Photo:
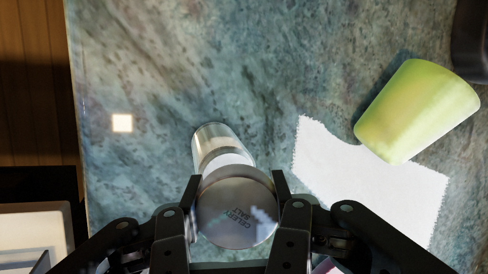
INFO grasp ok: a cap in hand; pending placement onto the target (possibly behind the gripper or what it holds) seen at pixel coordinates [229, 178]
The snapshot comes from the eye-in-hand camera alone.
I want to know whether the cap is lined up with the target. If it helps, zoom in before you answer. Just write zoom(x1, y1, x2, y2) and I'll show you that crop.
zoom(170, 100, 320, 250)
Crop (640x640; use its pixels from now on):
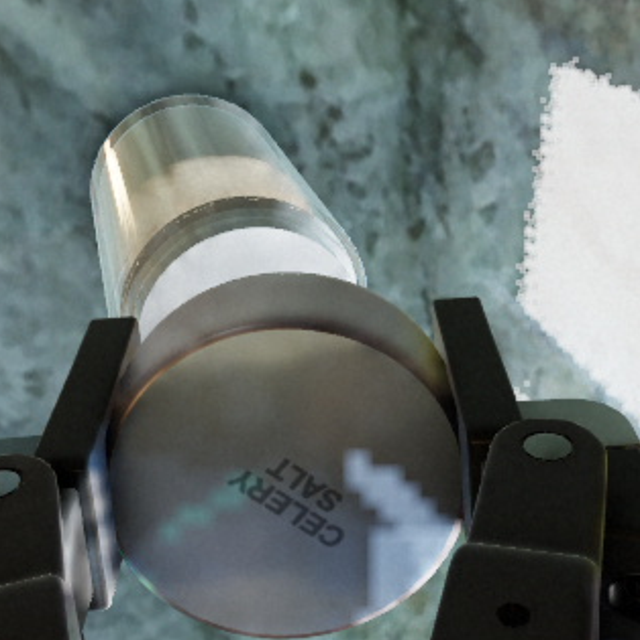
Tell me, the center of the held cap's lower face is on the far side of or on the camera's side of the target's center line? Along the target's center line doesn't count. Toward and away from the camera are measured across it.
Camera's side
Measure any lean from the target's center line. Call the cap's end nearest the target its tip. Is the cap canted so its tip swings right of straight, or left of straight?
Right
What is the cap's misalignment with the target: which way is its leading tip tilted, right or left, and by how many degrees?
Right, 12 degrees
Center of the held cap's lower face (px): (285, 427)
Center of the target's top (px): (253, 336)
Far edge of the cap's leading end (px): (341, 564)
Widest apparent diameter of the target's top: 250 px
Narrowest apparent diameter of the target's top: 219 px
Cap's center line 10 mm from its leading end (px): (284, 469)
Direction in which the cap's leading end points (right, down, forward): [-0.01, -0.28, 0.96]
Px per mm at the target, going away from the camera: 5.5
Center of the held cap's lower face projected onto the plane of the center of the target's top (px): (244, 327)
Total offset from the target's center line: 2.3 mm
